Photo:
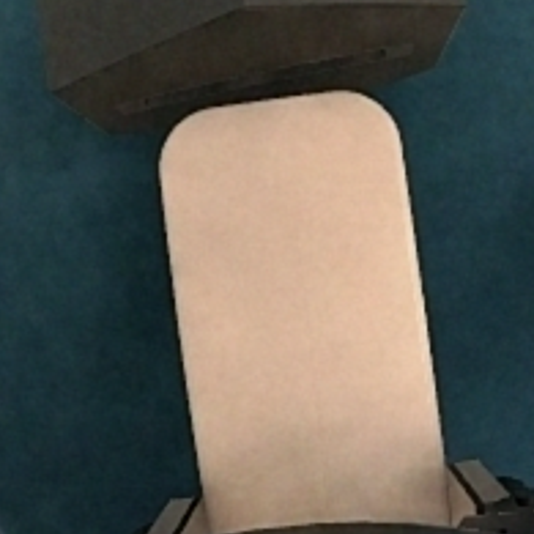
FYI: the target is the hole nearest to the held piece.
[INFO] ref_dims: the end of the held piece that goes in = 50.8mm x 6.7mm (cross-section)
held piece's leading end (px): x=272, y=100
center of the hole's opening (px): x=265, y=77
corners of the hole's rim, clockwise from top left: x=140, y=99, x=387, y=47, x=384, y=58, x=149, y=107
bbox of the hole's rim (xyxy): [140, 47, 387, 107]
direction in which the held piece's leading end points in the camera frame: [-0.14, -0.99, 0.05]
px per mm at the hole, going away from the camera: 1.1
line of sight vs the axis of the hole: 76 deg
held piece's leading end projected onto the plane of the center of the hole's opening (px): x=267, y=74
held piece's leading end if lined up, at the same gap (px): x=270, y=103
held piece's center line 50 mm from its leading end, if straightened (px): x=321, y=334
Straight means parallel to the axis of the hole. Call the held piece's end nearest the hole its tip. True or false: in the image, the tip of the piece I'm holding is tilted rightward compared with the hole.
True
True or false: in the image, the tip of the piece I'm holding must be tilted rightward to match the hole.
False
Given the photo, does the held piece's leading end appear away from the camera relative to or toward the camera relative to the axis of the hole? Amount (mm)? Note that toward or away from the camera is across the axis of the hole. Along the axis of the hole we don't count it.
Can't tell exactly from this view: somewhere between 9.0 mm toward and 2.0 mm away. I'd look again from closer, or from another side.
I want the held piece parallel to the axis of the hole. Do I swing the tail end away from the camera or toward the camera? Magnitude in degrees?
away, 1 deg
